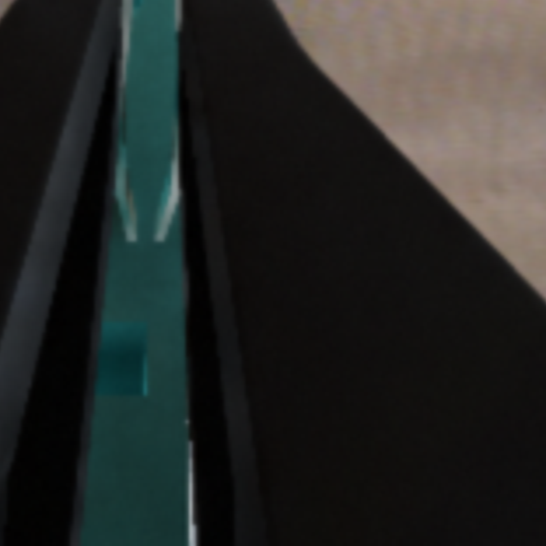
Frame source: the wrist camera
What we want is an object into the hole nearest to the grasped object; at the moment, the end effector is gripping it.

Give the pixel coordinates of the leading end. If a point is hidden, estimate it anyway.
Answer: (146, 229)

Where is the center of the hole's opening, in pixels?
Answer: (107, 357)

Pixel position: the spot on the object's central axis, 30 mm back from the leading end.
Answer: (152, 32)

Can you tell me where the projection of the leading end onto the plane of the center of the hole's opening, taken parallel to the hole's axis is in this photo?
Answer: (140, 342)

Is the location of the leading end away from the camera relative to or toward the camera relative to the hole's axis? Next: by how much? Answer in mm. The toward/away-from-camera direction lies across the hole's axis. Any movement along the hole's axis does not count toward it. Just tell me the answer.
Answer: away, 1.8 mm

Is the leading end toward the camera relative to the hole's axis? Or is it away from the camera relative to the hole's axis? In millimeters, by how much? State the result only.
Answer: away, 1.8 mm

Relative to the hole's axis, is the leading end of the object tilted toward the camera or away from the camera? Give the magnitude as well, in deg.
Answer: toward, 10.8°

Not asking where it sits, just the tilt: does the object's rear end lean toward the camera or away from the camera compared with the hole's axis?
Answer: away

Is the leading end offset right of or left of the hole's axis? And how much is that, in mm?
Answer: right, 4.1 mm

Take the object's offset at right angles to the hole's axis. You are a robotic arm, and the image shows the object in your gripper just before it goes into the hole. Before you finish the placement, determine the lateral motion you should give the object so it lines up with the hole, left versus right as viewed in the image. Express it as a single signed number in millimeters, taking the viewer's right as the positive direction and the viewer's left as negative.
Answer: -4.1 mm

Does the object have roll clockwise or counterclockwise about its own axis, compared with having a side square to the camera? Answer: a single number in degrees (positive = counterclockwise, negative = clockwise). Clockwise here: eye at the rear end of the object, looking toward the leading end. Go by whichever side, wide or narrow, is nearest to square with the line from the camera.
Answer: 0.9

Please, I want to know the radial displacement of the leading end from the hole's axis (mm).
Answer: 4.5 mm

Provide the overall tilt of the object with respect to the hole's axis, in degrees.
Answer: 10.9°
